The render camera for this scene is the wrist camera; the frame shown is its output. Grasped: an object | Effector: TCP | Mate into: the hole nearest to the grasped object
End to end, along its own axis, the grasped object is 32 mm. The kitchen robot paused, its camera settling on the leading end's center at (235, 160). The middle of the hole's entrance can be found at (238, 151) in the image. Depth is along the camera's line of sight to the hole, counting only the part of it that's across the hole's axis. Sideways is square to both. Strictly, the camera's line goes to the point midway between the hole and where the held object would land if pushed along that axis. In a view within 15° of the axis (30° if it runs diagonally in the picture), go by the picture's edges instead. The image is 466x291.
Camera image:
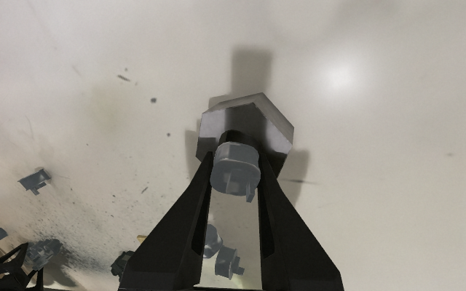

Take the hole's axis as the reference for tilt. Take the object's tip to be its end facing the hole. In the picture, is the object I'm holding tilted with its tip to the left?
Yes
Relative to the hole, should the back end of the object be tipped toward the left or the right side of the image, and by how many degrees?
Toward the left side, 18 degrees
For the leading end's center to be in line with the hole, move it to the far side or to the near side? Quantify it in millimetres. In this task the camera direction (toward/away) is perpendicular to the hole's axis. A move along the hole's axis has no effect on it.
near side, 3.5 mm
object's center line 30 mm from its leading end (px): (234, 191)
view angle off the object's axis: 39°
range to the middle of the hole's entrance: 14.3 cm
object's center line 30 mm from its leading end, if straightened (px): (220, 184)
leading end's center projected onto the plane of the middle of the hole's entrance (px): (238, 156)
